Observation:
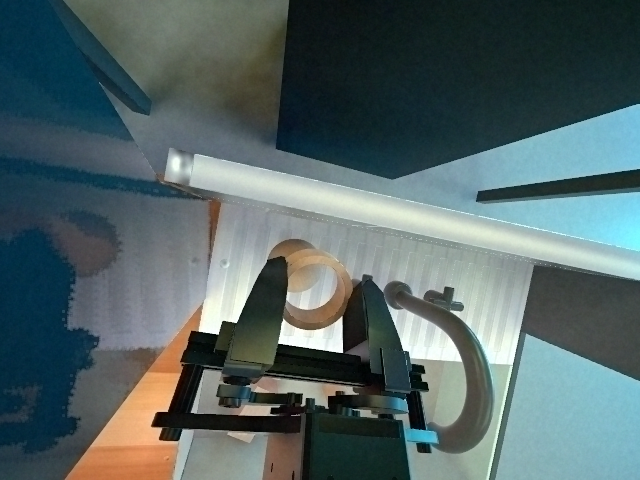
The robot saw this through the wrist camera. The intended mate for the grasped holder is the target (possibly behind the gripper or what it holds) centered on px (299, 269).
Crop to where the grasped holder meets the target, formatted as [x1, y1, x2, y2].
[250, 230, 380, 360]
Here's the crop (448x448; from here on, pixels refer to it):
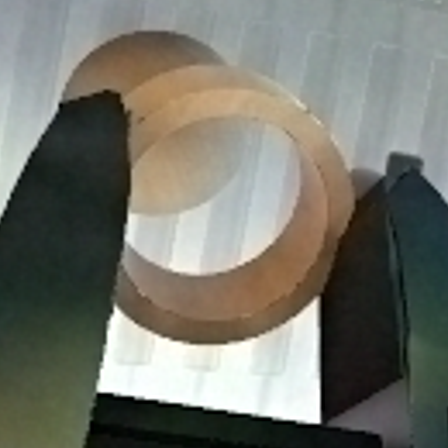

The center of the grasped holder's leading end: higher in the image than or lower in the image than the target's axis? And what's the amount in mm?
Lower, 3 mm

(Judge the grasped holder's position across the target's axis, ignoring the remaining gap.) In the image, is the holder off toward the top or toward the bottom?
Bottom

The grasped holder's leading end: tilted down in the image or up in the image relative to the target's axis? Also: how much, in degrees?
Up, 7°
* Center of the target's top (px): (169, 137)
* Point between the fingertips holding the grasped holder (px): (241, 152)
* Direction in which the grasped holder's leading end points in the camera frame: [-0.20, -0.19, 0.96]
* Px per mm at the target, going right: 5.0

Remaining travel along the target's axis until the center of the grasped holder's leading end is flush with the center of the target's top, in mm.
Can't tell exactly when looking along the axis: roughly 25 to 43 mm. A side view would settle it.
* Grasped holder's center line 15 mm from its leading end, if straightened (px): (227, 207)
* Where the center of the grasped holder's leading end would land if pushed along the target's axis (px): (178, 149)
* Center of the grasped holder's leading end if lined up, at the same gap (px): (196, 169)
